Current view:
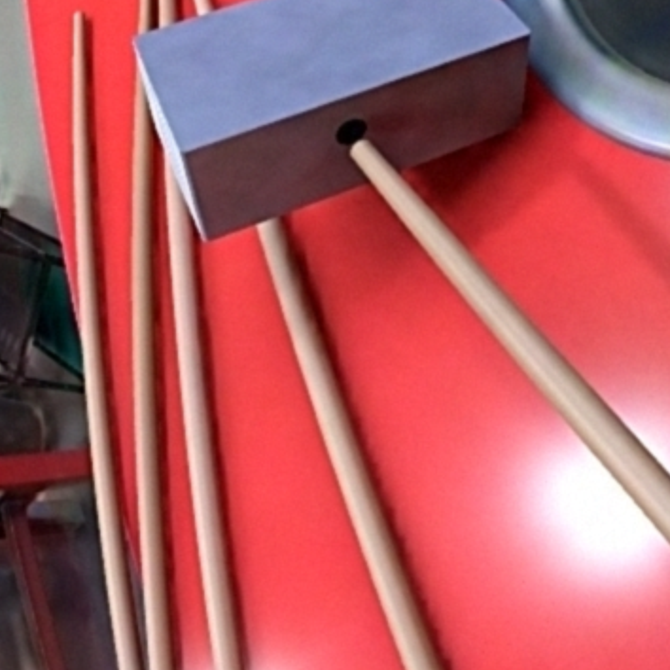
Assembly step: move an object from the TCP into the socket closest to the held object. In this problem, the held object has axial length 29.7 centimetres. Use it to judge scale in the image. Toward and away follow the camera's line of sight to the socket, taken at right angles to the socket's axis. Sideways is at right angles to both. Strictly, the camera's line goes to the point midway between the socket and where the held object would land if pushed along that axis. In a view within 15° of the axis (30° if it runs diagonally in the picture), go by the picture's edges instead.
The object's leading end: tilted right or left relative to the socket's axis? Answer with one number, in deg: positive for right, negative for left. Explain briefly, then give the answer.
Leading end at (359, 147)
50 mm back along its center line: (524, 341)
If it were straight, that would be at (495, 357)
The difference has a component of 33.3 px right
At about 6.51 px/mm, that's 33.3 / 6.51 = 5.1 mm
Its tail end leans asin(5.1 / 50) = 6° that way, so its leading end points left
So: -6
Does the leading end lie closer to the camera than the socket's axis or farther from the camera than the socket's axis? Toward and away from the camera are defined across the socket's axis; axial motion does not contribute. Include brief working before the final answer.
Leading end at (359, 147), socket at (351, 132)
Gap along the axis ≈ 5.8 mm
Pushed straight in, it lands at (346, 127)
Its miss has a component of 6.8 px closer to the camera
Scale that way ≈ 3.48 px/mm
Offset = 6.8 / 3.48 = 2.0 mm
So: Closer
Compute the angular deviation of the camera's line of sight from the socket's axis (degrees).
49 degrees
